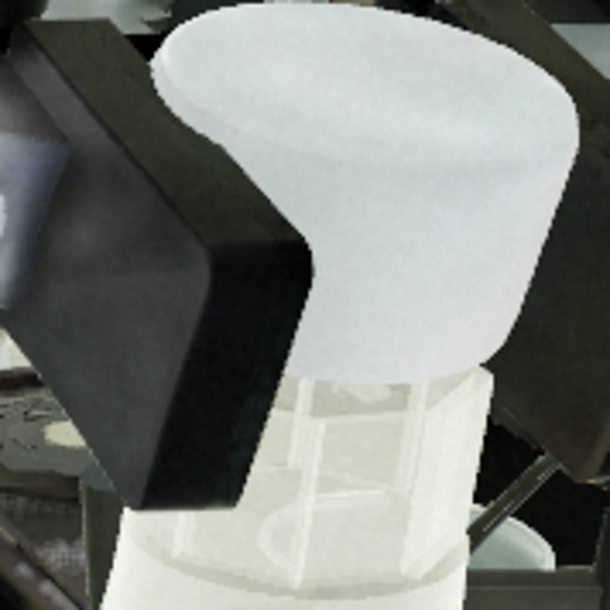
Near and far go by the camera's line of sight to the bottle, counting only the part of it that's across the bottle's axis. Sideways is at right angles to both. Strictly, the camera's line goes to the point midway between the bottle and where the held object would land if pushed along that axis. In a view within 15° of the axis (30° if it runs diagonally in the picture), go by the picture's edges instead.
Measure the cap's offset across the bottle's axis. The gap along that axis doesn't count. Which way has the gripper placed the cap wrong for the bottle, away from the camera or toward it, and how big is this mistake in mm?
Away from the camera, 2.2 mm.

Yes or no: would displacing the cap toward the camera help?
Yes

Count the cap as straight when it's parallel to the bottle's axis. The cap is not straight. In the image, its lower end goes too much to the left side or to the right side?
left

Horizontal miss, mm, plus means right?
-1.8 mm

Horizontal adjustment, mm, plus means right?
1.8 mm

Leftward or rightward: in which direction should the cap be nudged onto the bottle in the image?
Rightward

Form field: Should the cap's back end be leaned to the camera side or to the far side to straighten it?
The back end should be leaned 7° to the far side.

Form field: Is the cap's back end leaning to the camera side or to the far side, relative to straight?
The back end leans 7° to the camera side.
